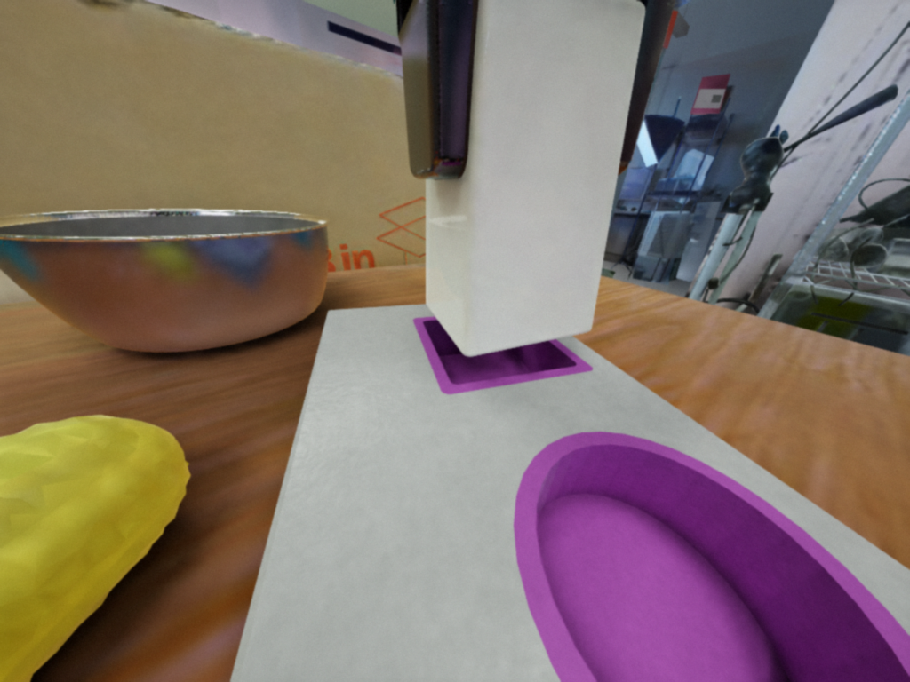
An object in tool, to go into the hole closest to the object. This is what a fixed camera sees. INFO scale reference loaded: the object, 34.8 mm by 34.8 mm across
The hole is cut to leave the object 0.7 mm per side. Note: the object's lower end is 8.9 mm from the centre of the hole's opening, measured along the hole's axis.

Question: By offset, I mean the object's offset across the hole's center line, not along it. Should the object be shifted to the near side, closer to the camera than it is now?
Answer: No
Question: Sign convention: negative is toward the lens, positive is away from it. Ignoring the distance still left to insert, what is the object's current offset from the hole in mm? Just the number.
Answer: -1.8
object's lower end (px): [498, 317]
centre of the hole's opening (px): [491, 340]
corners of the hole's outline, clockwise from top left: [422, 321], [514, 313], [579, 365], [452, 385]
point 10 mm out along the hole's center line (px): [495, 310]
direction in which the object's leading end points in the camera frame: [0.01, 0.87, 0.49]
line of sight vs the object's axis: 66°
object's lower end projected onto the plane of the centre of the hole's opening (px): [495, 343]
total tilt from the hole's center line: 4°
